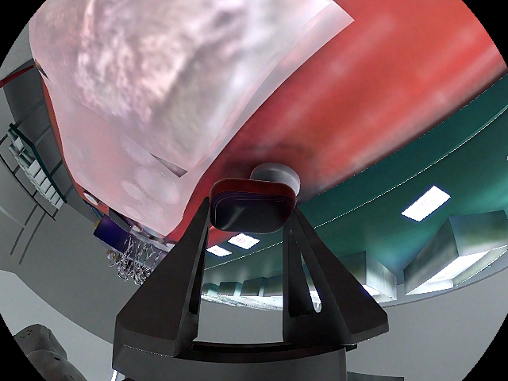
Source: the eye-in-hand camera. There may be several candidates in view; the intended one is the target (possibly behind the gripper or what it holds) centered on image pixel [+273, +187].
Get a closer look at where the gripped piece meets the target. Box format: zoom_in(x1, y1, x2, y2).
zoom_in(200, 140, 360, 300)
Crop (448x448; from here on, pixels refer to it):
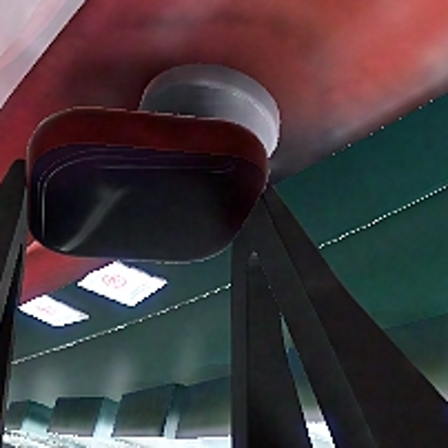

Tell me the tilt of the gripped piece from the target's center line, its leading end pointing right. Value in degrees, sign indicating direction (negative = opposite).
-14.9

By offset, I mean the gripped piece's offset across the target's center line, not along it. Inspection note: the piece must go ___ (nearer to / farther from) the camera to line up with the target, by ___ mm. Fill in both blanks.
Nearer to, 1.7 mm

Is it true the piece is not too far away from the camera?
No

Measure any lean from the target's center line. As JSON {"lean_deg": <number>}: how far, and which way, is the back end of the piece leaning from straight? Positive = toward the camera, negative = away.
{"lean_deg": 2.8}
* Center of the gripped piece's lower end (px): (140, 169)
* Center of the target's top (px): (206, 134)
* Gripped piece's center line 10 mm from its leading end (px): (141, 211)
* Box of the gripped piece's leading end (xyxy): [38, 96, 264, 222]
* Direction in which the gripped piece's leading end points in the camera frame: [-0.04, -0.77, 0.64]
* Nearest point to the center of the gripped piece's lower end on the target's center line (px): (196, 178)
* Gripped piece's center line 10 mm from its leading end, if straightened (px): (127, 211)
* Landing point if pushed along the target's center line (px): (153, 125)
